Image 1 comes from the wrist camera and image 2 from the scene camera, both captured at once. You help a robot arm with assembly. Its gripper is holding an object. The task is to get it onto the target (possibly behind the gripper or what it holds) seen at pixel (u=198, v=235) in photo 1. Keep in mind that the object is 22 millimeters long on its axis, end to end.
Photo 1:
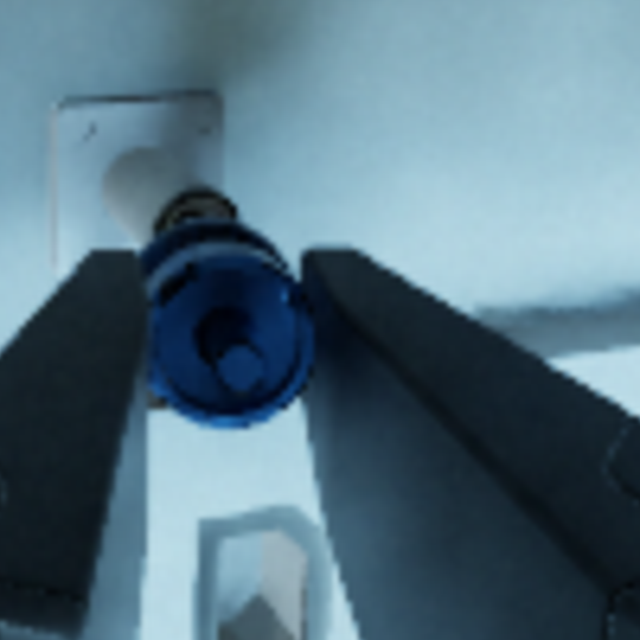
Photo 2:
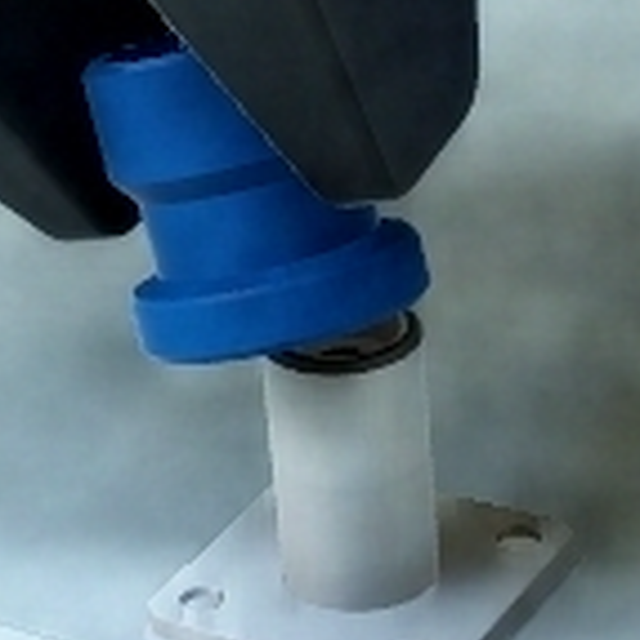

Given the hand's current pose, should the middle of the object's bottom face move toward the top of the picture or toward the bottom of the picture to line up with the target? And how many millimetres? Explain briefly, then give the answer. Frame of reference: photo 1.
Leading end at (208, 300), target at (198, 235)
Gap along the axis ≈ 2.8 mm
Pushed straight on, it lands at (197, 289)
Its miss has a component of 53.2 px toward the bottom of the picture
Scale that way ≈ 10.76 px/mm
Offset = 53.2 / 10.76 = 4.9 mm
=> Up, 4.9 mm

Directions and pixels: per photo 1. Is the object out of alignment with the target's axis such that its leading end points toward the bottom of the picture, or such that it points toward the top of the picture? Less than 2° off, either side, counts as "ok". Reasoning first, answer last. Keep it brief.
Leading end at (208, 300)
20 mm back along its center line: (236, 360)
If it were straight, that would be at (313, 398)
The difference has a component of 41.5 px toward the top of the picture
At about 12.82 px/mm, that's 41.5 / 12.82 = 3.2 mm
Its rear end leans asin(3.2 / 20) = 9° that way, so its leading end points toward the bottom of the picture
=> Down

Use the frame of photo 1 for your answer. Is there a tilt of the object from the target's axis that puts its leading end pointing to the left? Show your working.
Leading end at (208, 300)
20 mm back along its center line: (236, 360)
If it were straight, that would be at (313, 398)
The difference has a component of 72.3 px to the left
At about 12.84 px/mm, that's 72.3 / 12.84 = 5.6 mm
Its rear end leans asin(5.6 / 20) = 16° that way, so its leading end points to the right
=> No
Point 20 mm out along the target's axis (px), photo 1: (300, 320)
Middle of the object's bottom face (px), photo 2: (287, 321)
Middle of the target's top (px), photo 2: (340, 326)
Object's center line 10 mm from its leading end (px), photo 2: (238, 132)
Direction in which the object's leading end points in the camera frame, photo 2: [0.26, 0.96, 0.11]
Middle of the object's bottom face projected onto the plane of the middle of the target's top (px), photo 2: (291, 369)

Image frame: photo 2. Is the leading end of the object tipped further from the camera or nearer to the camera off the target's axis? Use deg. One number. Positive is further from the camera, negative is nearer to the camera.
-17

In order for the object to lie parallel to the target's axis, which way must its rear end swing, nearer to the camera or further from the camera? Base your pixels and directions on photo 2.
Nearer
